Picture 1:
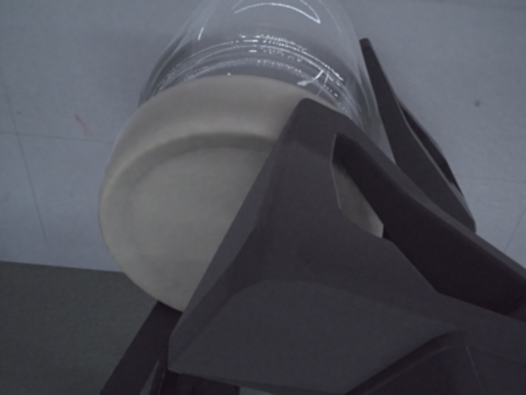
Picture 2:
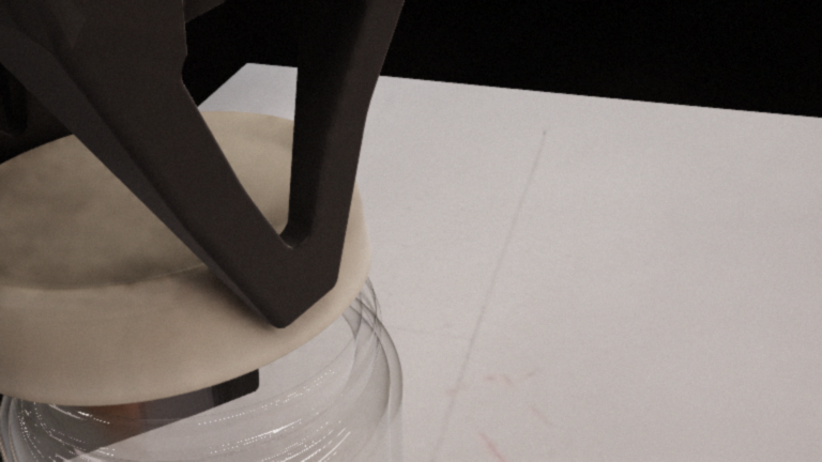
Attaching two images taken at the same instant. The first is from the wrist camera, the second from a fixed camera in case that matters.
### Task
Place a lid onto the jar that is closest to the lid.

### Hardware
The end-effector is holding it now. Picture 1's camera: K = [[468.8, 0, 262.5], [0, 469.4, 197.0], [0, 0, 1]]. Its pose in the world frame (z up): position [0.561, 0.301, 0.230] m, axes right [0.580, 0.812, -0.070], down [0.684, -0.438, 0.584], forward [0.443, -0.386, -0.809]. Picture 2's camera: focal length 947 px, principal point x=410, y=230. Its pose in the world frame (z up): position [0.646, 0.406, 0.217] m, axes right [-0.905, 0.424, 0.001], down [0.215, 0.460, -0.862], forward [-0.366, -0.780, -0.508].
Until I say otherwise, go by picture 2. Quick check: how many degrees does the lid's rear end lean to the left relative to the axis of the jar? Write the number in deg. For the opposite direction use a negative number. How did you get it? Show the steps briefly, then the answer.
Leading end at x=166, y=273
10 mm back along its center line: x=155, y=230
If it were straight, that would be at x=159, y=231
The difference has a component of 3.6 px to the left
At about 5.23 px/mm, that's 3.6 / 5.23 = 0.7 mm
Its rear end leans asin(0.7 / 10) = 4° that way, so its leading end points to the right
Answer: +4

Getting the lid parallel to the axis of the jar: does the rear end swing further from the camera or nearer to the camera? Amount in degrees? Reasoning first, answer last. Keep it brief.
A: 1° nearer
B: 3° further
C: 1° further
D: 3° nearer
Leading end at x=166, y=273
10 mm back along its center line: x=155, y=230
If it were straight, that would be at x=159, y=231
The difference has a component of 1.3 px further from the camera
At about 2.48 px/mm, that's 1.3 / 2.48 = 0.5 mm
Its rear end leans asin(0.5 / 10) = 3° that way, so its leading end points nearer to the camera
Answer: D

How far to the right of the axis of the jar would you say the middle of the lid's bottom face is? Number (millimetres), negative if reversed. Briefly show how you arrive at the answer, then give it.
Leading end at x=166, y=273, jar at x=196, y=304
Gap along the axis ≈ 5.6 mm
Pushed straight on, it lands at x=169, y=296
Its miss has a component of 25.2 px to the left
Scale that way ≈ 5.04 px/mm
Offset = 25.2 / 5.04 = 5.0 mm
Answer: -5.0

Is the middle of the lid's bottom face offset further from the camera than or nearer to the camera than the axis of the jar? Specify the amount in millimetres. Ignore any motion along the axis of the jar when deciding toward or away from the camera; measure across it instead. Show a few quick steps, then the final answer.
Picture 2: leading end at x=166, y=273, jar at x=196, y=304
Picture 1: leading end at x=244, y=199, jar at x=251, y=172
Let g be the gap along the axis, d the offset away from picture 2's camera, and s the offset to the right in picture 2
s ≈ -5.0 mm
In picture 2 it looks 7.1 mm out along the axis: 0.83 g + 0.56 d + 0.01 s = 7.1
In picture 1 it looks -0.8 mm across the axis (right is positive): -0.82 d - 0.58 s = -0.8
Solving: g = 5.6 mm, d = 4.5 mm
Answer: further, 4.5 mm
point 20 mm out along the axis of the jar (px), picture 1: x=245, y=211
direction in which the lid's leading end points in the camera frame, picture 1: [0.09, -0.65, 0.75]
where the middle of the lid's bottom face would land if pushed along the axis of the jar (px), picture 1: x=246, y=189

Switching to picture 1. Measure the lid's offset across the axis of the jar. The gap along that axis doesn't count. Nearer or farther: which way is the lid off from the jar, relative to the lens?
Farther

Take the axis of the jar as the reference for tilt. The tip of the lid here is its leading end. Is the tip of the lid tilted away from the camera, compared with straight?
No

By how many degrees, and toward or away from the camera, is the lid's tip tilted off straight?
5 degrees, toward the camera.
